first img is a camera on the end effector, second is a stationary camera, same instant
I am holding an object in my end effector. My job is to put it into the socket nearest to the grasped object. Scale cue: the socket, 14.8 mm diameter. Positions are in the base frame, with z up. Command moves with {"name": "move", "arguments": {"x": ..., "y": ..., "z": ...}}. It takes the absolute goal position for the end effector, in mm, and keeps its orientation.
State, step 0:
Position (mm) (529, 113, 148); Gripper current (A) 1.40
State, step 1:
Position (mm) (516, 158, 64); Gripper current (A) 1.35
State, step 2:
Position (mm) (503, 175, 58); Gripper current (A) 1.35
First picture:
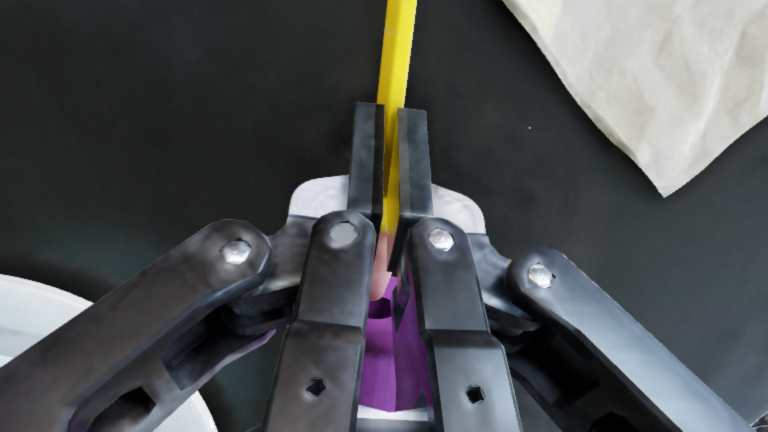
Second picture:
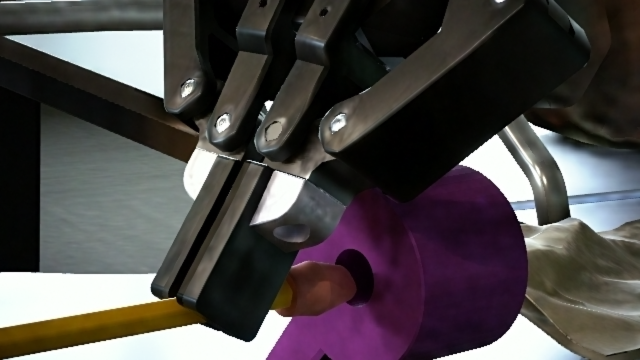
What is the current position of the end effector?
(503, 175, 58)

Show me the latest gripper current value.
1.35 A
